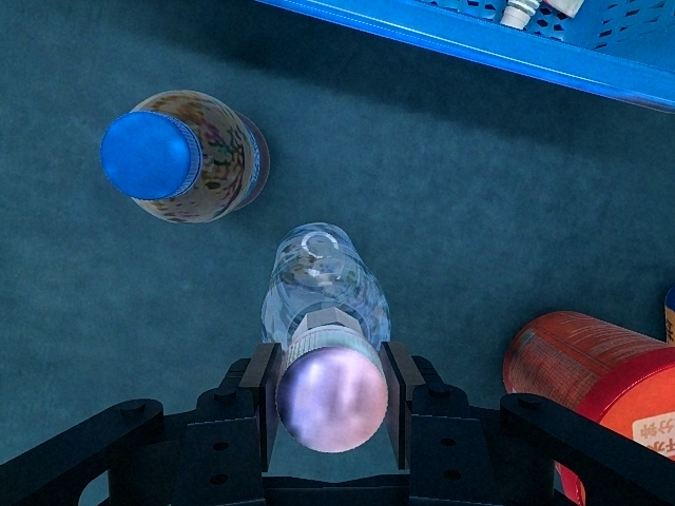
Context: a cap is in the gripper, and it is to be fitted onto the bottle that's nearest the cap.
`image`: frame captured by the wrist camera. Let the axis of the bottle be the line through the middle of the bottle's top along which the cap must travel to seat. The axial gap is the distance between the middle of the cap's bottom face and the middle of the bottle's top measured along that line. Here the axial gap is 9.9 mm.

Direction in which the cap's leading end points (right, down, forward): [-0.02, -0.10, 0.99]
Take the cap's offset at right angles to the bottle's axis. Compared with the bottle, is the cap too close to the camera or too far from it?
Too far
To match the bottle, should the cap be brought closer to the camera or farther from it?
Closer
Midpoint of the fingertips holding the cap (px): (331, 379)
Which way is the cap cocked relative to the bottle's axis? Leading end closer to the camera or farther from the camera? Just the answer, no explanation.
Farther
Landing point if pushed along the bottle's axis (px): (329, 361)
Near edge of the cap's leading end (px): (324, 325)
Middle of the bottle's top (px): (331, 359)
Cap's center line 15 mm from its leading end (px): (331, 393)
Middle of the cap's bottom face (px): (331, 374)
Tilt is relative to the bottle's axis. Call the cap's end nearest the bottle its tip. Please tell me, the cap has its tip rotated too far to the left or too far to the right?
Too far to the right.
